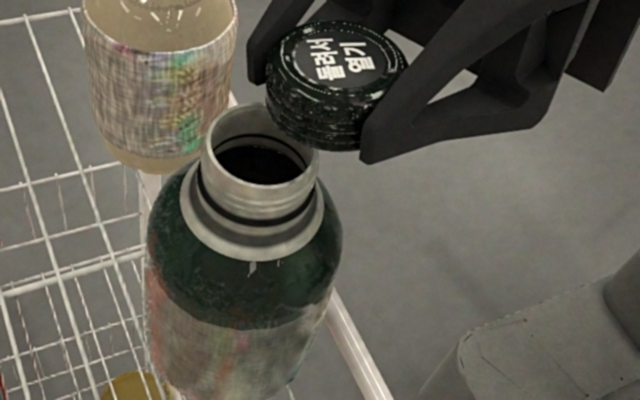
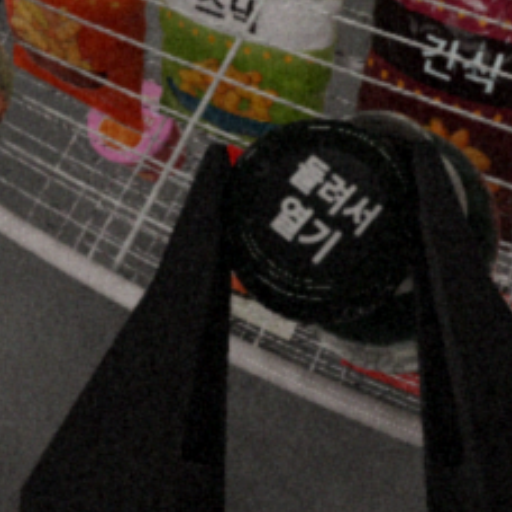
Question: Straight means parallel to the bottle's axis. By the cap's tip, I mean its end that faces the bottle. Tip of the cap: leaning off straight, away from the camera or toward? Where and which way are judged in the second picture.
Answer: Away
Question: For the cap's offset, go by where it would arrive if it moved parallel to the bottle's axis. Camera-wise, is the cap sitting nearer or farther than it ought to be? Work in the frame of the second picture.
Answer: nearer
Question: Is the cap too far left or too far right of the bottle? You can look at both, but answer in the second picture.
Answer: left
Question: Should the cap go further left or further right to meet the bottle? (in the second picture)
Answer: right
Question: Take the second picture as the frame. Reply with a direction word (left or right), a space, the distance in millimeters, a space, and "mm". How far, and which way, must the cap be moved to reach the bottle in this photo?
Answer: right 14.0 mm
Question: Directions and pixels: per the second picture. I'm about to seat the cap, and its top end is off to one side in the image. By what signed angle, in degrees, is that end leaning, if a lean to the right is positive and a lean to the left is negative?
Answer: 7°
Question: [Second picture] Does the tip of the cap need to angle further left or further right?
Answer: Further right
